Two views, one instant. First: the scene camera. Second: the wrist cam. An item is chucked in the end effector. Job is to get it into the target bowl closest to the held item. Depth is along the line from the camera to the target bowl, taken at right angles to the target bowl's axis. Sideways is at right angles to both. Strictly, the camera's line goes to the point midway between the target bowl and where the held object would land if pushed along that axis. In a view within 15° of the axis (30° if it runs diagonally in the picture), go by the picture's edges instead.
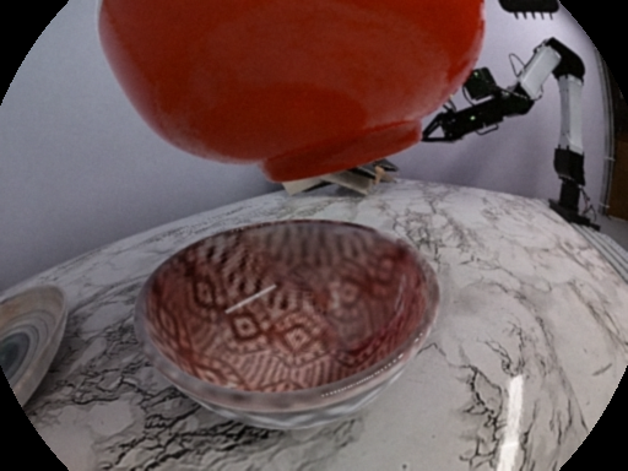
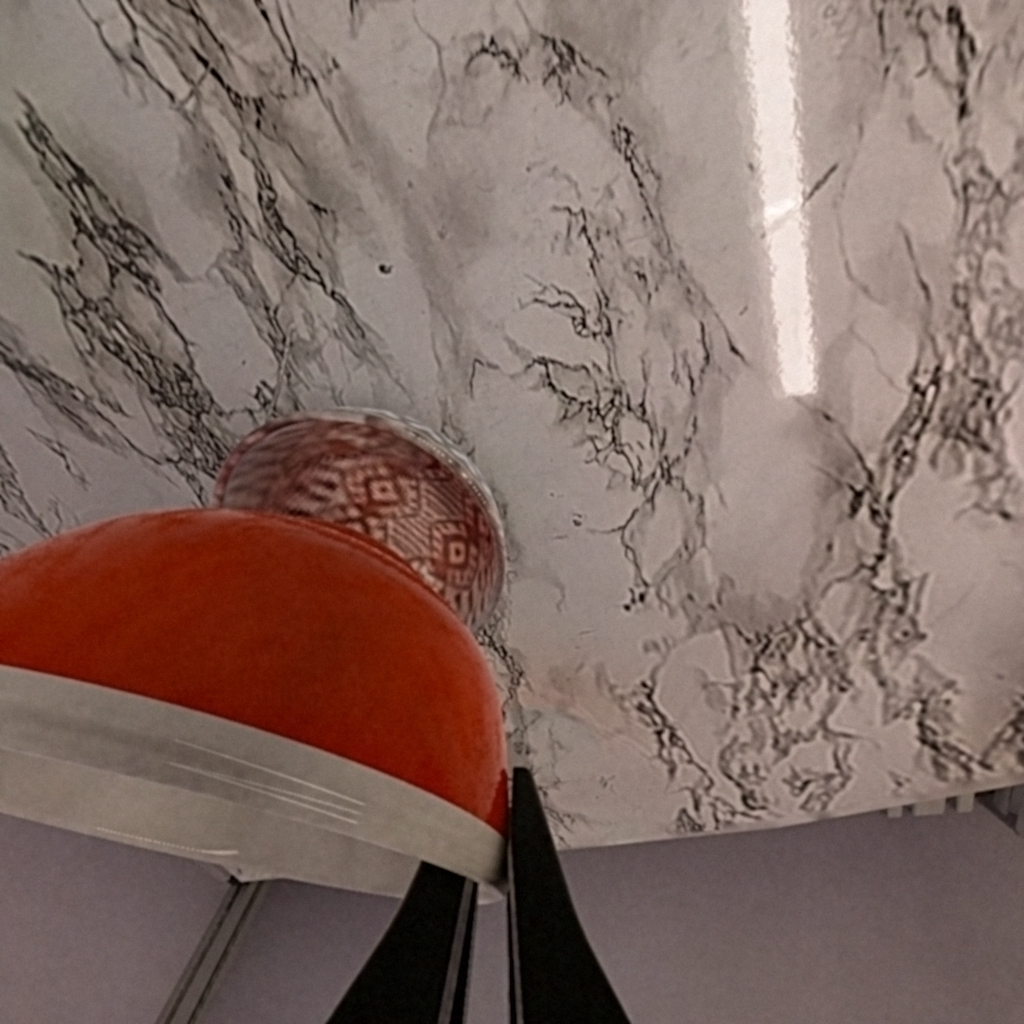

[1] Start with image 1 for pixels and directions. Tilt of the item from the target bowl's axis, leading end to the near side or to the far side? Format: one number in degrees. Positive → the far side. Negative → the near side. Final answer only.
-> 5
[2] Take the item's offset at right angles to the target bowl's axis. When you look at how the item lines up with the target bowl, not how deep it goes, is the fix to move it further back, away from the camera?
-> Yes
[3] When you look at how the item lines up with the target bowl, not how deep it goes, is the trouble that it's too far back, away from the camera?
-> No
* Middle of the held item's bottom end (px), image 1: [342, 153]
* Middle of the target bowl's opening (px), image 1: [281, 262]
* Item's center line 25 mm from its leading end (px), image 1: [319, 82]
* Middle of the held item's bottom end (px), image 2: [339, 582]
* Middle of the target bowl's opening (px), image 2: [358, 559]
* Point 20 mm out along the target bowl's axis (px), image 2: [335, 589]
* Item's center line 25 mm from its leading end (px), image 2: [295, 662]
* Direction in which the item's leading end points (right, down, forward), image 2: [0.13, -0.68, 0.72]
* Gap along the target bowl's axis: 0.0408 m
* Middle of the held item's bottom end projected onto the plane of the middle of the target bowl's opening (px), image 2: [387, 517]
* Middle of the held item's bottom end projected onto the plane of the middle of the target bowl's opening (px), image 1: [343, 263]
